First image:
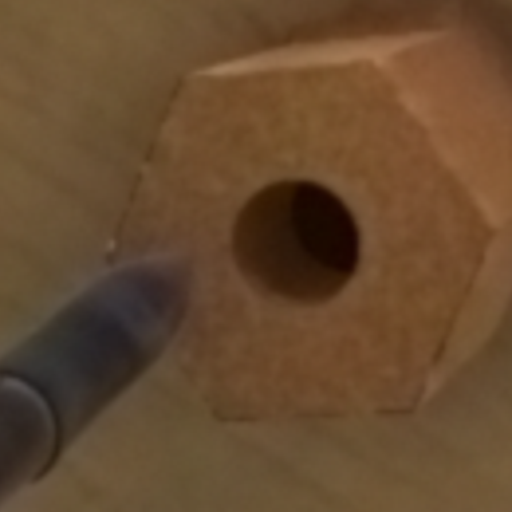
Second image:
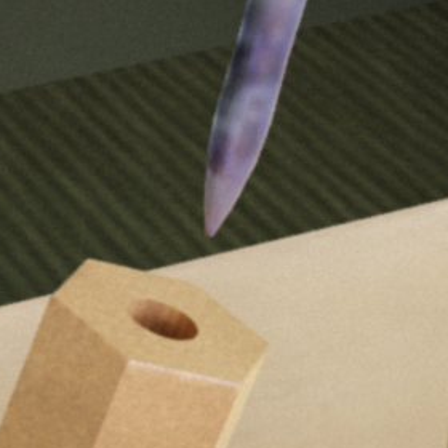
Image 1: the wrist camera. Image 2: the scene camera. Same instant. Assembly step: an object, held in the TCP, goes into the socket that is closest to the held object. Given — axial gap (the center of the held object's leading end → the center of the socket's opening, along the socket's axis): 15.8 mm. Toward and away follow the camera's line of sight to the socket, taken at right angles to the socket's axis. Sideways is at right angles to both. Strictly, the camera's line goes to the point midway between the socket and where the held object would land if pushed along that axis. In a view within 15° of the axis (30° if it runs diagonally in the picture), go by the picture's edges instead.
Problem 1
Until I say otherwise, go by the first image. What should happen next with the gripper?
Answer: Swing the object's back end 5 degrees up in the image, pivoting on its leading end. Move the object 3.6 mm down in the image and 5.4 mm toward the camera. Then slide it straight in.
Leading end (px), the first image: (187, 262)
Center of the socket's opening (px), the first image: (295, 244)
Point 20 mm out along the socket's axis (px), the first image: (238, 277)
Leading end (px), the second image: (209, 234)
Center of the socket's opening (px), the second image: (162, 319)
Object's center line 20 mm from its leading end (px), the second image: (239, 131)
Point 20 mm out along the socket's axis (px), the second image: (202, 222)
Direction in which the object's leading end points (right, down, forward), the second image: [-0.25, 0.90, 0.37]
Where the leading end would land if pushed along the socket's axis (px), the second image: (178, 310)
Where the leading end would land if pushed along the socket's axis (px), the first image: (234, 237)
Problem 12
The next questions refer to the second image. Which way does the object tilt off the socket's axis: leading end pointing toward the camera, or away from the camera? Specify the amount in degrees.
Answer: 0 degrees
